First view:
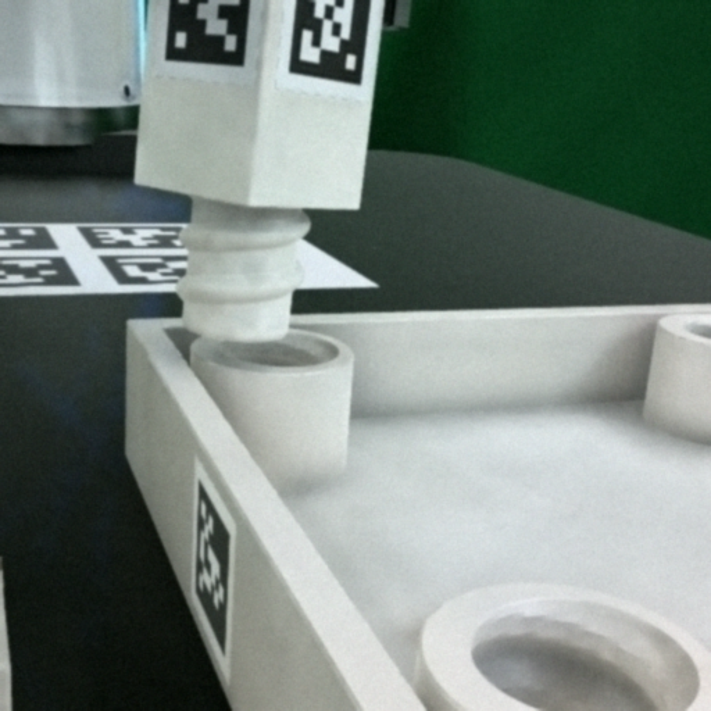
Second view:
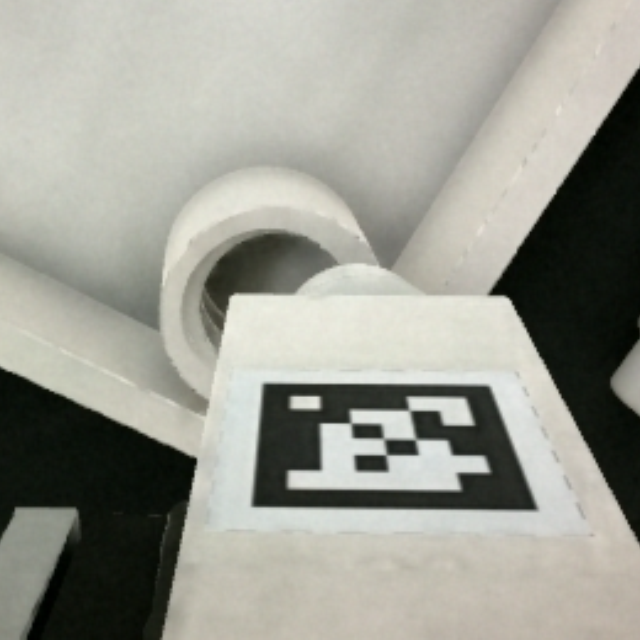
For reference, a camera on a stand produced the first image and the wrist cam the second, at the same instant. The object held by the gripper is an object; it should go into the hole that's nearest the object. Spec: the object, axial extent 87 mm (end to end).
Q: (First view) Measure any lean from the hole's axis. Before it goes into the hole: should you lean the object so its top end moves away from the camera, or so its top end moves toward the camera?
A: toward
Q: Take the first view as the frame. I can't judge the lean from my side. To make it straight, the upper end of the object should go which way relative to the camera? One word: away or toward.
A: toward
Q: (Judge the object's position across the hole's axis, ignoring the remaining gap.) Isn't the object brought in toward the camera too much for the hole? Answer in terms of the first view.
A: Yes
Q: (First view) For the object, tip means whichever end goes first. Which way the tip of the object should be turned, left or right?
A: It should be turned to the right.
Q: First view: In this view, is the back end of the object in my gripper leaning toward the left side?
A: No
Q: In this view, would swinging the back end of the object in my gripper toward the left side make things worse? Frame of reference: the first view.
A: No
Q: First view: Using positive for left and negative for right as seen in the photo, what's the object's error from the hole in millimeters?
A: +8.8 mm
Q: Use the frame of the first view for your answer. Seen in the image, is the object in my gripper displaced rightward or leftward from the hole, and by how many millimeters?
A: Leftward, 8.8 mm
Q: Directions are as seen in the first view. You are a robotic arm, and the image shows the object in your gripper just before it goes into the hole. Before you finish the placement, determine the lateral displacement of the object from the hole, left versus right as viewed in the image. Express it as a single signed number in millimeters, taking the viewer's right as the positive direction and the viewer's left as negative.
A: -8.8 mm
